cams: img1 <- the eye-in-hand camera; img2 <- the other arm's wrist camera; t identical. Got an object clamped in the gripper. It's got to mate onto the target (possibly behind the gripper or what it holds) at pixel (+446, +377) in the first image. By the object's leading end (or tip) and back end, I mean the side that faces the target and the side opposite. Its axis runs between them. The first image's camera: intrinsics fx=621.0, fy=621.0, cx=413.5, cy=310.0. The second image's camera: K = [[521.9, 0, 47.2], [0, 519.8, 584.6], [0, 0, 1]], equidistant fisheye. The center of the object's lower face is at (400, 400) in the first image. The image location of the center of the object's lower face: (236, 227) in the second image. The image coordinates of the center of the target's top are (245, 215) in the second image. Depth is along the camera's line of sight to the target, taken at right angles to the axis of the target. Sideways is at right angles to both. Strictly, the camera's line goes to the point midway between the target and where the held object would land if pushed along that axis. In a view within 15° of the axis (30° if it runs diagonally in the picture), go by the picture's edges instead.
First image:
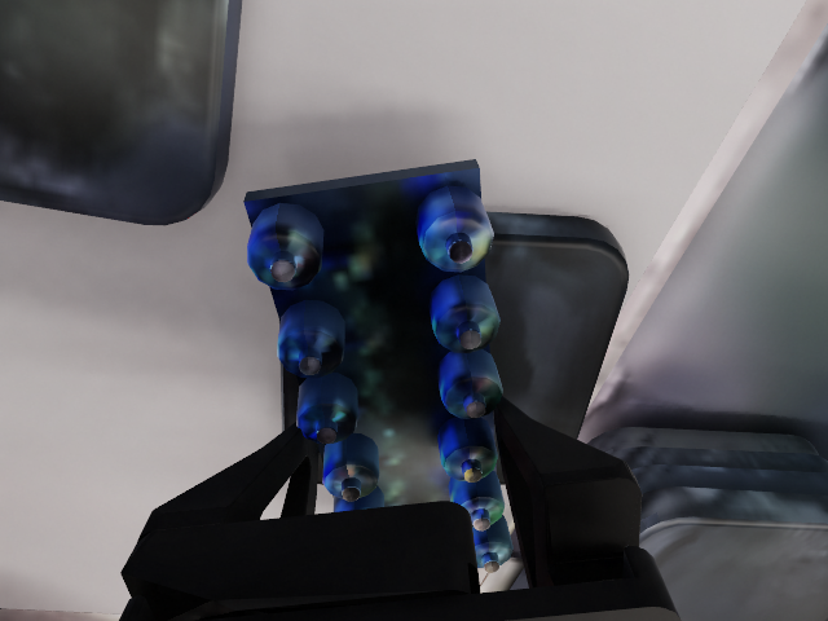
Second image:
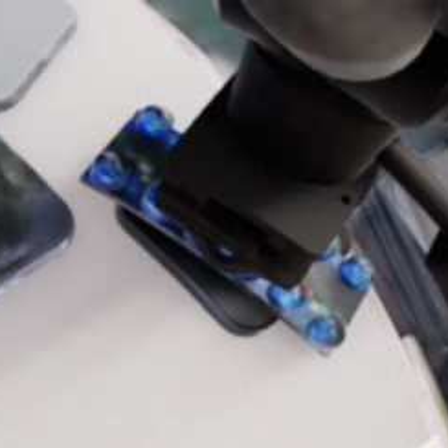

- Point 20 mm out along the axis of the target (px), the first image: (454, 416)
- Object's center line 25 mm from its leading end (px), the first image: (406, 455)
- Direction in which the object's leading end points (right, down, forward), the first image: [-0.09, -0.58, 0.81]
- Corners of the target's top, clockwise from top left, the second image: (105, 199), (232, 110), (361, 242), (252, 343)
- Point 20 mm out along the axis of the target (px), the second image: (257, 202)
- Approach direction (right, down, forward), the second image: [-0.01, -0.26, 0.97]
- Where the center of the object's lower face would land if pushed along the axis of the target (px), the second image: (231, 233)
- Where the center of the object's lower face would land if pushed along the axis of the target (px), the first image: (399, 383)
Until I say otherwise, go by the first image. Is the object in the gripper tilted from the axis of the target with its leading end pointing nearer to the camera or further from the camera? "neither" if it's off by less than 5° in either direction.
neither
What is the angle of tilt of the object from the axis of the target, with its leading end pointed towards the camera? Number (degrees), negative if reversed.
2
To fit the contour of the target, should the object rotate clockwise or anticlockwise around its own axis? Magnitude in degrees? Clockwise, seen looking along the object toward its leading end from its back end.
Clockwise, 12°
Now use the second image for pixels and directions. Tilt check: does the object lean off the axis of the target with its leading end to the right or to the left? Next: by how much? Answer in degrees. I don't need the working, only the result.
Left, 2°
